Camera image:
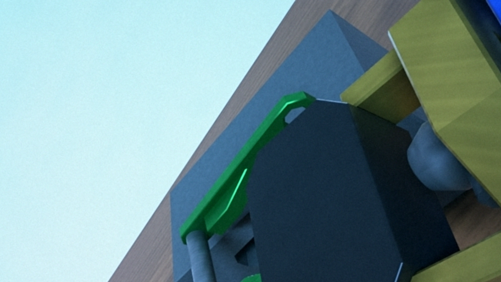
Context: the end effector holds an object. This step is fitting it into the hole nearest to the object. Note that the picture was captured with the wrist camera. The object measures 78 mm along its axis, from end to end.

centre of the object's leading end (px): (242, 172)
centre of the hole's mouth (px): (301, 213)
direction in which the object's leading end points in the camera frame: [-0.22, -0.65, 0.73]
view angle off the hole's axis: 52 degrees
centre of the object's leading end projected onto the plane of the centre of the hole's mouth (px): (240, 163)

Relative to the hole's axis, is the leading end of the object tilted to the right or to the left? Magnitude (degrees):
left, 5 degrees

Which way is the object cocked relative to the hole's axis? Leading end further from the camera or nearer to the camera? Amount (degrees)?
further, 1 degree

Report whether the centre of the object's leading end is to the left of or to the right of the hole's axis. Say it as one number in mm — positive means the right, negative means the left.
-16.0

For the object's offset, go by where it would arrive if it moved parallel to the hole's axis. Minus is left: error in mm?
-16.0 mm

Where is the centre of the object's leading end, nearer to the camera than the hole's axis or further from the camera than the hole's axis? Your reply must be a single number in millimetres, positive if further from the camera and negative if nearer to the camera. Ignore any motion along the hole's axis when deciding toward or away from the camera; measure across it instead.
-32.6
